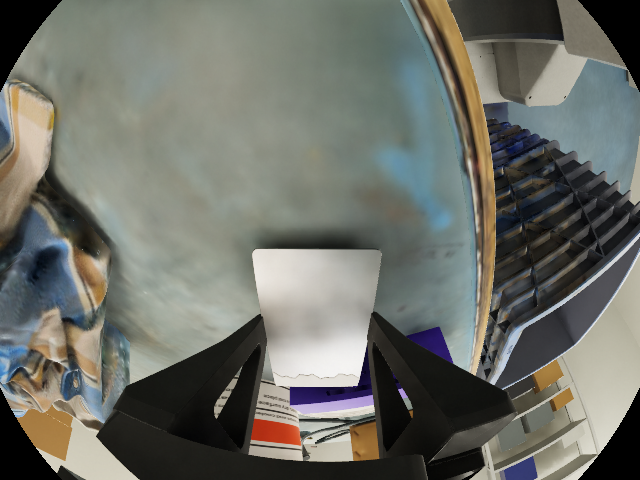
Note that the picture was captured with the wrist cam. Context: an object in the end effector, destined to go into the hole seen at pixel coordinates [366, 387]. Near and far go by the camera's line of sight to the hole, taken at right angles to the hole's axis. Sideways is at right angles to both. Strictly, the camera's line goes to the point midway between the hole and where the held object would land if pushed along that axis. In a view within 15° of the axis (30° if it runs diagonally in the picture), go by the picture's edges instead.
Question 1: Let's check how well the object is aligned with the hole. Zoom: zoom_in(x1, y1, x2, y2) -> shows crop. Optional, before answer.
zoom_in(130, 90, 520, 480)
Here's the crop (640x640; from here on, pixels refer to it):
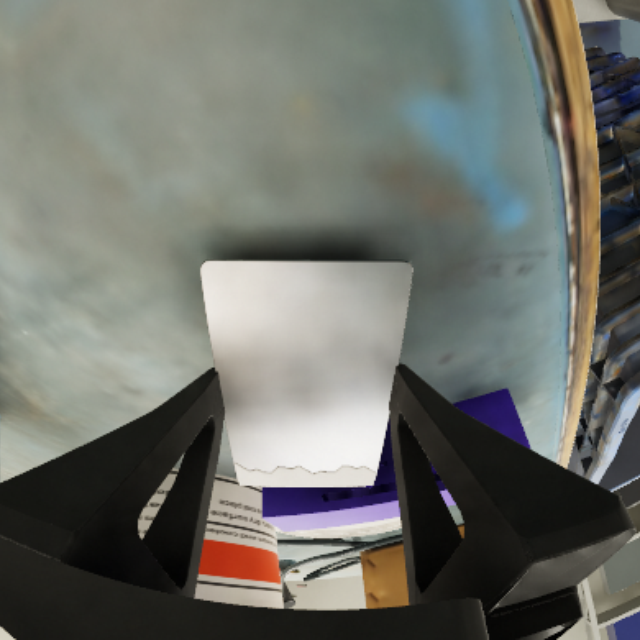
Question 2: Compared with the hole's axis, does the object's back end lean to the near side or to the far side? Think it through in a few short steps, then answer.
Leading end at (306, 485)
50 mm back along its center line: (306, 396)
If it were straight, that would be at (262, 433)
The difference has a component of 19.2 px to the far side
At about 2.97 px/mm, that's 19.2 / 2.97 = 6.5 mm
Its back end leans asin(6.5 / 50) = 7° that way, so its leading end points to the near side
Answer: Far side
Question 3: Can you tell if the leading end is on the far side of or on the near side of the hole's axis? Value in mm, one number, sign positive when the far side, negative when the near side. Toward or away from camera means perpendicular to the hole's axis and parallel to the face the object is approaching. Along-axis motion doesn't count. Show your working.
Leading end at (306, 485), hole at (388, 487)
Gap along the axis ≈ 9.8 mm
Pushed straight in, it lands at (312, 492)
Its miss has a component of 31.7 px to the far side
Scale that way ≈ 2.33 px/mm
Offset = 31.7 / 2.33 = 13.6 mm
Answer: 13.6
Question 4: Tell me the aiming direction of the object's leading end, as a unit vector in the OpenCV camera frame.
[-0.01, 0.92, 0.40]
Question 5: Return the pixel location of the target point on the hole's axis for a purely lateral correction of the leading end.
(386, 480)
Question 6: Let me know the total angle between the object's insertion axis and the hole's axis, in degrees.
20
